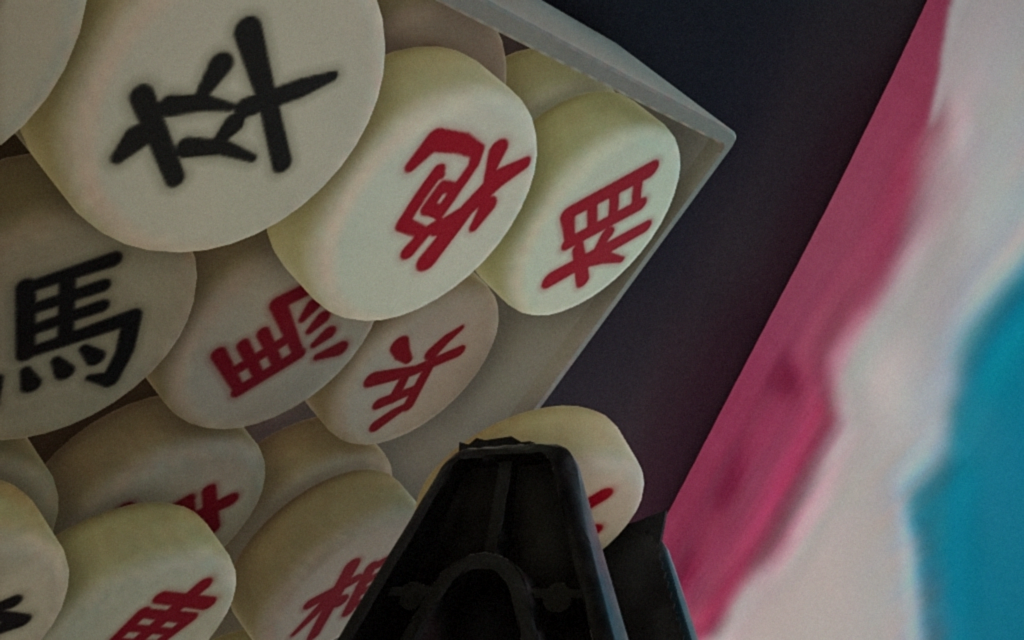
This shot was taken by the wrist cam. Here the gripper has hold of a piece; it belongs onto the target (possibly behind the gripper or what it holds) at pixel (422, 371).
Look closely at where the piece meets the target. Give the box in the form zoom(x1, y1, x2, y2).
zoom(240, 200, 680, 640)
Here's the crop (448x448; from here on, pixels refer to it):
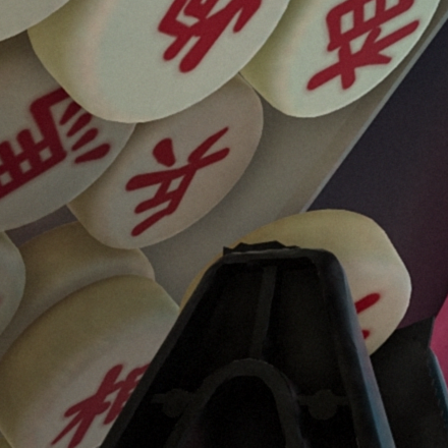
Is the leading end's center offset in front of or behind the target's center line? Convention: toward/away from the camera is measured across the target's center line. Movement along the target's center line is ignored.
behind
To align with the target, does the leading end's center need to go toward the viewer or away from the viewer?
toward
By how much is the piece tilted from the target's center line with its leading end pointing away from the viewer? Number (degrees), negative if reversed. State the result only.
9
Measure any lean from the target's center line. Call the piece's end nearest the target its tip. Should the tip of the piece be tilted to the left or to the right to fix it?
The tip should be tilted to the left.
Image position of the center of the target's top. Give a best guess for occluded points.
(185, 174)
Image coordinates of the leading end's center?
(279, 278)
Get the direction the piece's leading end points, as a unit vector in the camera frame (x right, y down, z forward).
[-0.39, -0.70, 0.60]
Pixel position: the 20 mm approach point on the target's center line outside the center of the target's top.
(290, 287)
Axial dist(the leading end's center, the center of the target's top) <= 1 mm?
no
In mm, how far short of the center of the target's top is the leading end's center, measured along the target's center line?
17.2 mm
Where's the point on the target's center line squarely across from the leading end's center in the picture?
(274, 270)
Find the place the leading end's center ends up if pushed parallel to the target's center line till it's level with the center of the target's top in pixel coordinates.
(191, 183)
